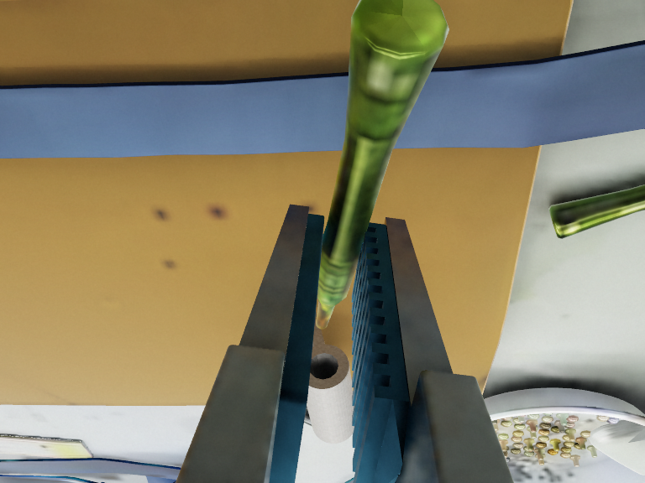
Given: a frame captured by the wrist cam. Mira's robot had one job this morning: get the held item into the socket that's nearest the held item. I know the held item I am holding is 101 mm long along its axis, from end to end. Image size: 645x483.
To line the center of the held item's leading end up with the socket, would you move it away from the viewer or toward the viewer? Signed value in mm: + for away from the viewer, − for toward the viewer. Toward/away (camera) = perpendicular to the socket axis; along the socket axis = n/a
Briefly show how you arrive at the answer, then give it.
Leading end at (321, 323), socket at (323, 366)
Gap along the axis ≈ 29.5 mm
Pushed straight in, it lands at (331, 379)
Its miss has a component of 15.2 px toward the viewer
Scale that way ≈ 2.95 px/mm
Offset = 15.2 / 2.95 = 5.2 mm
=> +5.2

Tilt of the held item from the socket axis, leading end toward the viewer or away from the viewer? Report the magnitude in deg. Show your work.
Leading end at (321, 323)
50 mm back along its center line: (344, 235)
If it were straight, that would be at (296, 178)
The difference has a component of 54.1 px toward the viewer
At about 3.64 px/mm, that's 54.1 / 3.64 = 14.9 mm
Its back end leans asin(14.9 / 50) = 17° that way, so its leading end points away from the viewer
=> away, 17°

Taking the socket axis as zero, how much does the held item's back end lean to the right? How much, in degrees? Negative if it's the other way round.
+8
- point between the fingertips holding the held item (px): (341, 254)
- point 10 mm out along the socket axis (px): (320, 348)
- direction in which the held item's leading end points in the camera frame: [-0.08, 0.45, 0.89]
